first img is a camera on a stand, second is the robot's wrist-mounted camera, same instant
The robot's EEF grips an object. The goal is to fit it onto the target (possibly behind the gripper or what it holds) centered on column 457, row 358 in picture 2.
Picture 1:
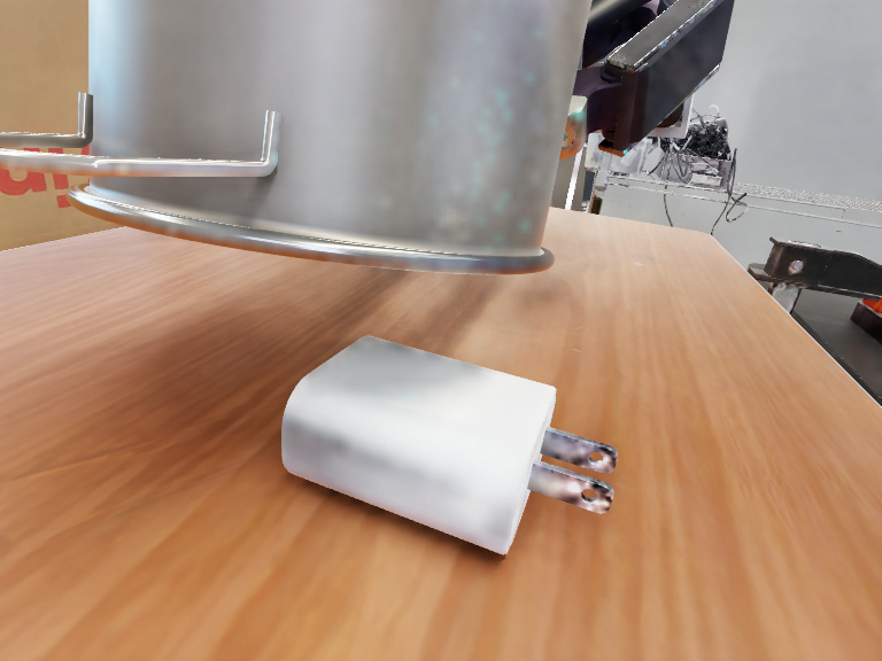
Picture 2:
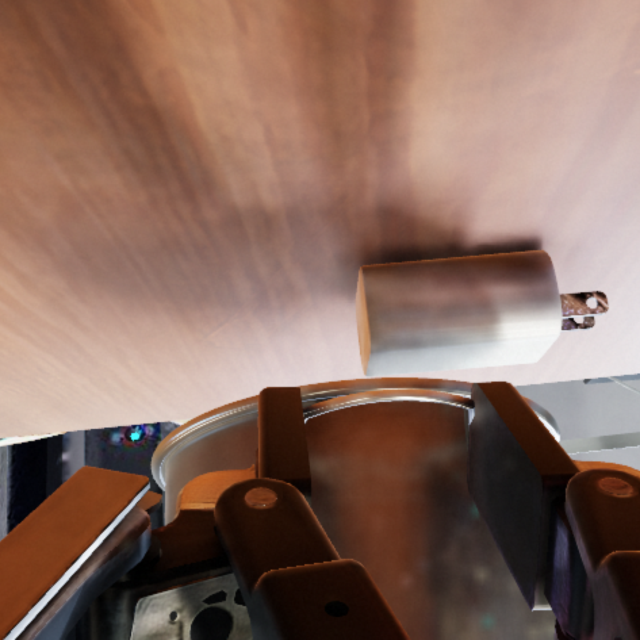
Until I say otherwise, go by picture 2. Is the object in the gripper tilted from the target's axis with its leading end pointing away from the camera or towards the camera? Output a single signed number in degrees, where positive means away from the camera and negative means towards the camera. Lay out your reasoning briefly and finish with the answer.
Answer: If it were straight, the object would be seen about 81° from end-on
It's seen about 72° from end-on
Its rear end leans 81 - 72 = 9° towards the camera, so its leading end points away from the camera
Answer: 9

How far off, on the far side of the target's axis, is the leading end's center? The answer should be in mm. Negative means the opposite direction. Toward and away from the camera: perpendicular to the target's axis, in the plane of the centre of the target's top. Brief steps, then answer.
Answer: Picture 2: leading end at [352, 456], target at [457, 358]
Picture 1: leading end at [337, 230], target at [433, 382]
Let g be the gap along the axis, d the offset away from picture 2's camera, and s the offset to the right in picture 2
s ≈ -28.9 mm
In picture 2 it looks 19.8 mm out along the axis: 0.97 g + 0.25 d + 0.02 s = 19.8
In picture 1 it looks 30.8 mm out along the axis: 0.88 g - 0.47 d - 0.1 s = 30.8
Solving: g = 24.5 mm, d = -13.5 mm
Answer: -13.5

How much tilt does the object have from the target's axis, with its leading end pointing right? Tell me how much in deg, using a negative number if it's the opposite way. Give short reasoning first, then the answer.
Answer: Leading end at [352, 456]
20 mm back along its center line: [361, 541]
If it were straight, that would be at [362, 543]
The difference has a component of 0.1 px right
At about 4.34 px/mm, that's 0.1 / 4.34 = 0.0 mm
Its rear end leans asin(0.0 / 20) = 0° that way
Answer: 0

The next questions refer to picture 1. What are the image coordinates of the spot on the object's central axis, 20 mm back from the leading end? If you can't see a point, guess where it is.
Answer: [347, 136]

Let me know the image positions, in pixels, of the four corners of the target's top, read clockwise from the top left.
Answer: [291, 380], [366, 330], [559, 383], [530, 457]

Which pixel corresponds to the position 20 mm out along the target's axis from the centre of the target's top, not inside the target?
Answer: [444, 291]

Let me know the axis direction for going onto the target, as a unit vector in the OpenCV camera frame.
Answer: [-0.12, 0.91, 0.39]

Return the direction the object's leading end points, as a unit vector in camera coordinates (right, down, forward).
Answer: [-0.15, 0.96, 0.25]

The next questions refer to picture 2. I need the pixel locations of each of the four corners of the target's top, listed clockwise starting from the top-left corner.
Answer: [368, 350], [564, 333], [536, 365], [362, 380]

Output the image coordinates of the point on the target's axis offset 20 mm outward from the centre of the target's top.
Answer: [469, 435]

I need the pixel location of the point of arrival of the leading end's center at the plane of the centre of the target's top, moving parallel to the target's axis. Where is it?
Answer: [341, 357]

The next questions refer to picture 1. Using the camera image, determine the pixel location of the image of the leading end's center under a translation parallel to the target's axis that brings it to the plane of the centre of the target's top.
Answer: [333, 330]

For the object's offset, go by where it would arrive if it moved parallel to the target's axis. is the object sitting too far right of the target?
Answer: no

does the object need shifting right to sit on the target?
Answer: yes
